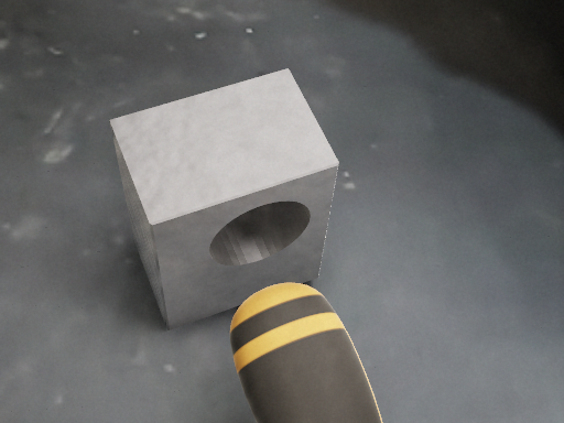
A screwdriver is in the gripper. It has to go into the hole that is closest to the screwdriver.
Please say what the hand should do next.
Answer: Swing the screwdriver's tail end 2.2° to the right and 9.0° toward the viewer, pivoting on its leading end. Shift the screwdriver 5 mm to the right and 18 mm away from the viewer. Then push it straight in.
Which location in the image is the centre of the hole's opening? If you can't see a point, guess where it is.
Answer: [260, 234]
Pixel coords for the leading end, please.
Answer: [266, 290]
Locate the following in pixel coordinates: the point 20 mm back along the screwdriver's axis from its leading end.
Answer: [293, 356]
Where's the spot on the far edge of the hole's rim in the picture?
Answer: [269, 256]
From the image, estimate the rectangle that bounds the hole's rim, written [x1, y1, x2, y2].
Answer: [209, 201, 310, 265]
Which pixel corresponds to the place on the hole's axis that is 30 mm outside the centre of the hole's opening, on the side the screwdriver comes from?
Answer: [298, 316]
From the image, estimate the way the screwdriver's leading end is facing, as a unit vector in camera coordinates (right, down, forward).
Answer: [-0.37, -0.87, 0.33]
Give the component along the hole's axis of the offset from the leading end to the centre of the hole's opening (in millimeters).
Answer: 26
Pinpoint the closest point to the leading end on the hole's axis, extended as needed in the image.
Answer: [292, 304]
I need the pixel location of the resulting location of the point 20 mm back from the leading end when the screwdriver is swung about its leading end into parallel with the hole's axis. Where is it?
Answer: [294, 352]
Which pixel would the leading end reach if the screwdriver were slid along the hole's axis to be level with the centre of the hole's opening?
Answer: [233, 216]
